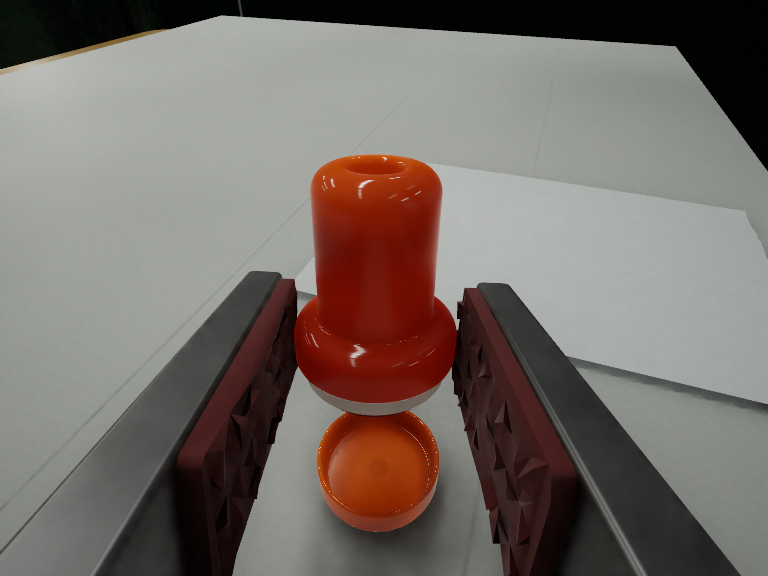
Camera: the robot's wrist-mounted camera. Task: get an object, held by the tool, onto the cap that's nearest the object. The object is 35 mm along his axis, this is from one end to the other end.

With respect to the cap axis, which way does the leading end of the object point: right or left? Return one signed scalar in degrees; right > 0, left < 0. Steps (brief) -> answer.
Leading end at (375, 373)
30 mm back along its center line: (376, 204)
If it were straight, that would be at (373, 221)
The difference has a component of 3.3 px right
At about 7.56 px/mm, that's 3.3 / 7.56 = 0.4 mm
Its back end leans asin(0.4 / 30) = 1° that way, so its leading end points left
Final answer: -1

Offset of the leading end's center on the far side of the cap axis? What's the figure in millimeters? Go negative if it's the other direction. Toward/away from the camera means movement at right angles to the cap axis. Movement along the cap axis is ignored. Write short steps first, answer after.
Leading end at (375, 373), cap at (378, 454)
Gap along the axis ≈ 25.2 mm
Pushed straight on, it lands at (376, 452)
Its miss has a component of 1.8 px away from the camera
Scale that way ≈ 4.48 px/mm
Offset = 1.8 / 4.48 = 0.4 mm
Final answer: +0.4

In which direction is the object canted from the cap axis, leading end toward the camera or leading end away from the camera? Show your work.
If it were straight, the object would be seen about 39° from end-on
It's seen about 49° from end-on
Its back end leans 49 - 39 = 10° away from the camera, so its leading end points toward the camera
Final answer: Toward
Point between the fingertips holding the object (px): (377, 328)
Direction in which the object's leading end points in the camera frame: [-0.01, 0.87, 0.50]
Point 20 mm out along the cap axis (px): (377, 394)
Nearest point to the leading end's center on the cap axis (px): (377, 375)
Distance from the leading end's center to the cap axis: 0.5 mm
